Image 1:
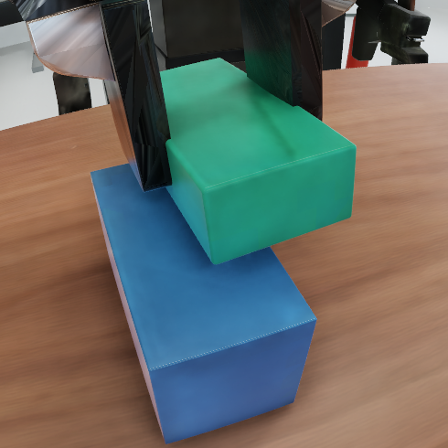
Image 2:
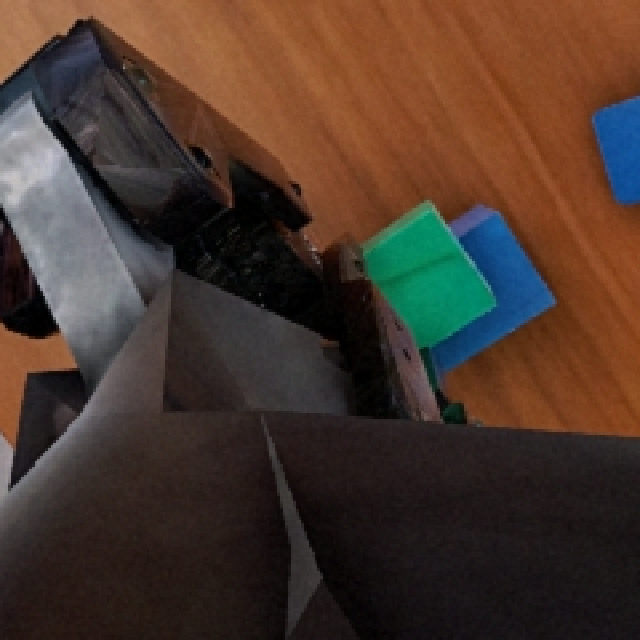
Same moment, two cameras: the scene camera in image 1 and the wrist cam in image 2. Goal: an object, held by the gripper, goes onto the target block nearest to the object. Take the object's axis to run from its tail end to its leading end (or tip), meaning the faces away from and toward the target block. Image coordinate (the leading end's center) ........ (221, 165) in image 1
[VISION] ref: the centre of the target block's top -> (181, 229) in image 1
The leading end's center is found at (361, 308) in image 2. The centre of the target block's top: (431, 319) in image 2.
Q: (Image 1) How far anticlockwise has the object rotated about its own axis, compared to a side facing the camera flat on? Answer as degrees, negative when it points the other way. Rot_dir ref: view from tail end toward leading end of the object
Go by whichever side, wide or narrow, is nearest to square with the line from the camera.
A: 19

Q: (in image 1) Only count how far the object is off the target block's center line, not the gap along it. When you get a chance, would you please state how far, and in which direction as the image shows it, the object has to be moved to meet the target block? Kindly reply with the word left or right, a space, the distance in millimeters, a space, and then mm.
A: left 8.9 mm

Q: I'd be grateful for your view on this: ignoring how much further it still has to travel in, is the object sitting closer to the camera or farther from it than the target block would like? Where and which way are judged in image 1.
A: farther

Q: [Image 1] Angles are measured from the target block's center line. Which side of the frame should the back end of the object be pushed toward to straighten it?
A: Right

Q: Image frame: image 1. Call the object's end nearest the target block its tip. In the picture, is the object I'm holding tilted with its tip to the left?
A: No

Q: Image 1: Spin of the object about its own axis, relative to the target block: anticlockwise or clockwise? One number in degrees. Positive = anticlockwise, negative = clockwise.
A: 1

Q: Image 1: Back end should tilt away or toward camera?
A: toward

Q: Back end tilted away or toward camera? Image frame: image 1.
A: away
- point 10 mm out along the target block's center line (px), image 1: (178, 188)
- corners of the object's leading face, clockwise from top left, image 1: (131, 133), (226, 107), (353, 218), (211, 268)
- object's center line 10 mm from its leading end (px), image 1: (216, 125)
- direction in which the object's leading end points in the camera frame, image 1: [0.16, 0.75, 0.65]
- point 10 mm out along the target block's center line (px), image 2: (434, 329)
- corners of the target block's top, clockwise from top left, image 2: (305, 336), (498, 209), (558, 303), (368, 424)
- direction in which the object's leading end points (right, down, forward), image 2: [0.05, -0.27, 0.96]
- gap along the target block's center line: 4.2 mm
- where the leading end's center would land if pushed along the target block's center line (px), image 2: (361, 305)
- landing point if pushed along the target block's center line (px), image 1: (221, 181)
